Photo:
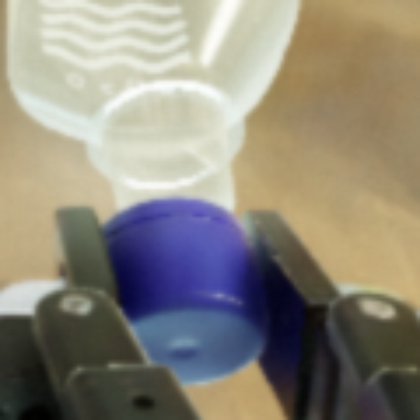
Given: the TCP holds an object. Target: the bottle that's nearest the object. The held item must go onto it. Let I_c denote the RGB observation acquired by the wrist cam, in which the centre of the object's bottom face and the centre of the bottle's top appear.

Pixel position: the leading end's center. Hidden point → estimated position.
x=167, y=244
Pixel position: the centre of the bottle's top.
x=176, y=207
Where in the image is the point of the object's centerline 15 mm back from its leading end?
x=178, y=314
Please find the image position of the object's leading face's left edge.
x=90, y=254
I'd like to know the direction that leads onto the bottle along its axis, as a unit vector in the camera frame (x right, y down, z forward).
[0.01, -0.73, 0.69]
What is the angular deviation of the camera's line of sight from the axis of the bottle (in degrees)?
52.6°
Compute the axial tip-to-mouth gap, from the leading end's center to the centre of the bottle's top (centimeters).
1.33 cm
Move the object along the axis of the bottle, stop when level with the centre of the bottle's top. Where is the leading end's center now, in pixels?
x=158, y=188
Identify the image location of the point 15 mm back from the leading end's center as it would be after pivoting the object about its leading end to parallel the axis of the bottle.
x=178, y=315
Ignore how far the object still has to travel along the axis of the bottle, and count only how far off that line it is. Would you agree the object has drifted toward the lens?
Yes
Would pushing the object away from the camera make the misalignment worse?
No
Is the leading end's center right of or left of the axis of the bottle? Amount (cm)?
left, 0.28 cm
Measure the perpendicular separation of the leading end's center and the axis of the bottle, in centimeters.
0.73 cm
